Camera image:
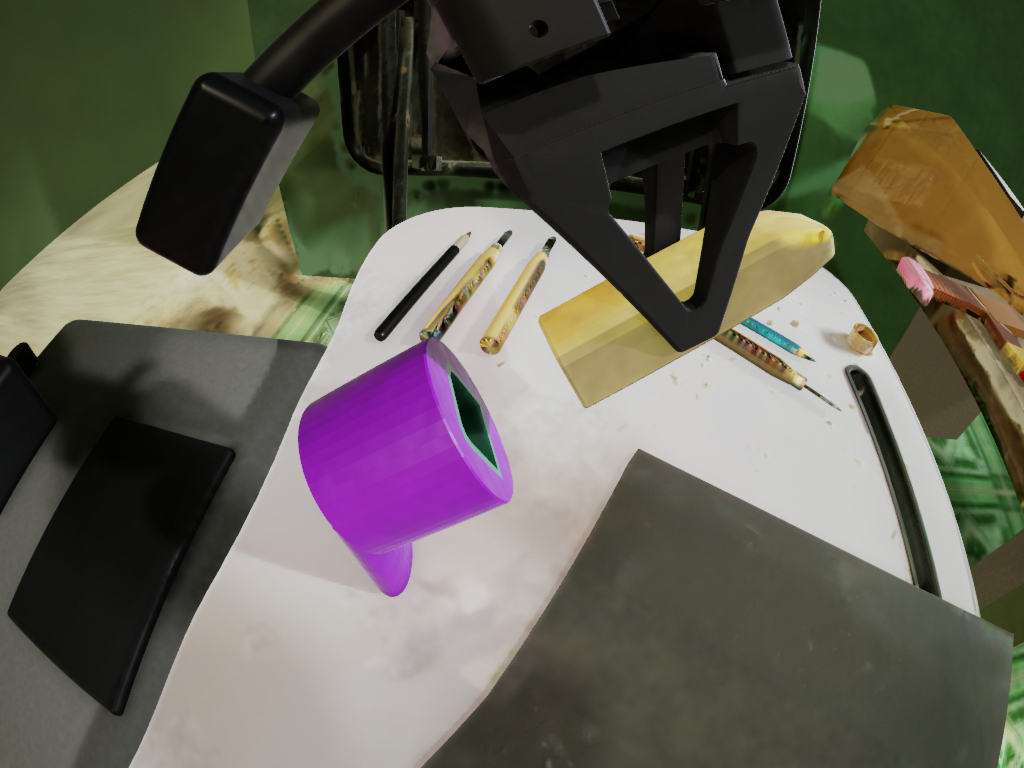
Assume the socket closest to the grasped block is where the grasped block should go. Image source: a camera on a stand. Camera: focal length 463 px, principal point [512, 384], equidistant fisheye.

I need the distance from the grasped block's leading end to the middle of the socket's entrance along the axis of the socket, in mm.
31.9
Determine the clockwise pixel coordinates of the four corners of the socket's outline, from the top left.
[448, 366], [479, 404], [498, 469], [464, 435]
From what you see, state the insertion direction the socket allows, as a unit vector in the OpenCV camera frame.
[-0.89, 0.44, 0.12]
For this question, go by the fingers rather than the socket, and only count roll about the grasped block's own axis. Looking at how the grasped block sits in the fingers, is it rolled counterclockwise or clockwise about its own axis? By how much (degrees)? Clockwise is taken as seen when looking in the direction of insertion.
2.3° clockwise
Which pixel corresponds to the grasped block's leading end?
[558, 359]
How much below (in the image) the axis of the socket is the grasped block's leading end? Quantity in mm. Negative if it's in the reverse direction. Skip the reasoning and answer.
-4.6
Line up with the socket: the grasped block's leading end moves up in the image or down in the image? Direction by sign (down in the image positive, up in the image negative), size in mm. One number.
4.6
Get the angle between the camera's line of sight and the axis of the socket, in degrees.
76.7
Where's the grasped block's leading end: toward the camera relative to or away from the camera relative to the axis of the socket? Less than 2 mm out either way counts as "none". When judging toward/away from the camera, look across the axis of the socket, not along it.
none
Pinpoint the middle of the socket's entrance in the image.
[472, 418]
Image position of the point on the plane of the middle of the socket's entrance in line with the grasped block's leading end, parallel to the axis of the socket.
[466, 404]
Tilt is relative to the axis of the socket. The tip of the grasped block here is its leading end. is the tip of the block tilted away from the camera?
yes
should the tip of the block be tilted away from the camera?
no
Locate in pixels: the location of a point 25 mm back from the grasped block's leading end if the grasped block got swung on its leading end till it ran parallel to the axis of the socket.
[631, 324]
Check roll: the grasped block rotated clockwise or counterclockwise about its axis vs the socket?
clockwise
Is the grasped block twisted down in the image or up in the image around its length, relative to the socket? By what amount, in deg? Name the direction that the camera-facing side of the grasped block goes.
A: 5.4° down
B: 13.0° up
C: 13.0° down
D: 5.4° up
B
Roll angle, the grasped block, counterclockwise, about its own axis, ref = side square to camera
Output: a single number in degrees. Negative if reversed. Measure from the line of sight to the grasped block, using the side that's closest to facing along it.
35.1
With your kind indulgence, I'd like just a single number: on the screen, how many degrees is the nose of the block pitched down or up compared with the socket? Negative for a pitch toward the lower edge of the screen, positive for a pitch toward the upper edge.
-2.4°
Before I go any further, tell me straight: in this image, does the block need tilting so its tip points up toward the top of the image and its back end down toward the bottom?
Yes
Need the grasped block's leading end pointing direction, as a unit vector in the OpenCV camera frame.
[-0.87, 0.47, 0.15]
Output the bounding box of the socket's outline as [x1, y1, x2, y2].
[448, 366, 498, 469]
